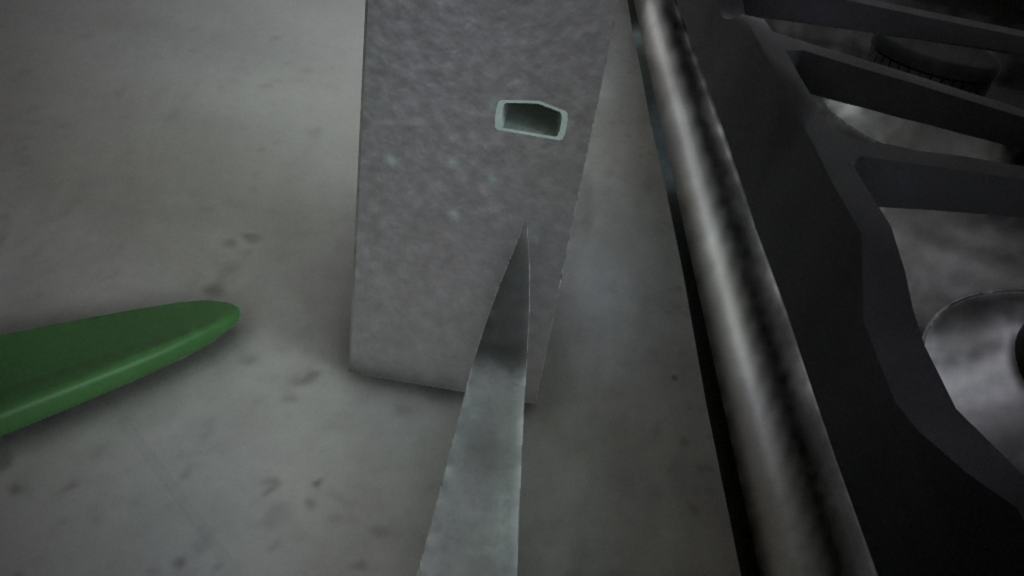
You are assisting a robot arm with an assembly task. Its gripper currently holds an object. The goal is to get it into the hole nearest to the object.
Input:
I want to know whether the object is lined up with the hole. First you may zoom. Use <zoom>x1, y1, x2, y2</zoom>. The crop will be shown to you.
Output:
<zoom>330, 10, 710, 390</zoom>
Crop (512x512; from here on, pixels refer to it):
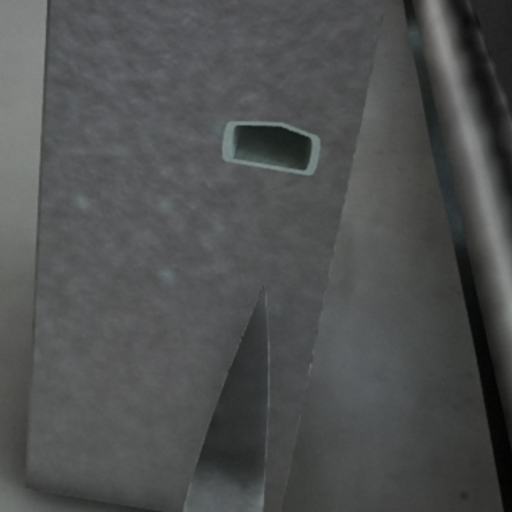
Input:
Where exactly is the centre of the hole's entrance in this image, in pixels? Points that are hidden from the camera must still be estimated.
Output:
(271, 145)
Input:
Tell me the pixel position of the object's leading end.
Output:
(263, 287)
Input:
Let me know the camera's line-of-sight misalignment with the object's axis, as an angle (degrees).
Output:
31
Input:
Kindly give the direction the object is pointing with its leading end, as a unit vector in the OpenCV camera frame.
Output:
[0.09, -0.57, 0.82]
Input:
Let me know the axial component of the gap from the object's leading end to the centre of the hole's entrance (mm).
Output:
21.5
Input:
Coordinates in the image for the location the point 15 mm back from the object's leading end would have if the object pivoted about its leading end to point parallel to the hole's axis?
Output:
(250, 369)
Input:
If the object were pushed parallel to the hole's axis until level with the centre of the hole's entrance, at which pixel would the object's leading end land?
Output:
(278, 195)
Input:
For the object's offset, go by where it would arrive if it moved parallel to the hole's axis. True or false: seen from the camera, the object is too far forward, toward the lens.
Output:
False
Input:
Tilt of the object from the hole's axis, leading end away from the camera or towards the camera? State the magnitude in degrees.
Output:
2° towards
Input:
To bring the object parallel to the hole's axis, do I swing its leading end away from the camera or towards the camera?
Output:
Away
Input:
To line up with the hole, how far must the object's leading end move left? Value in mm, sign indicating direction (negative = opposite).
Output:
1.8
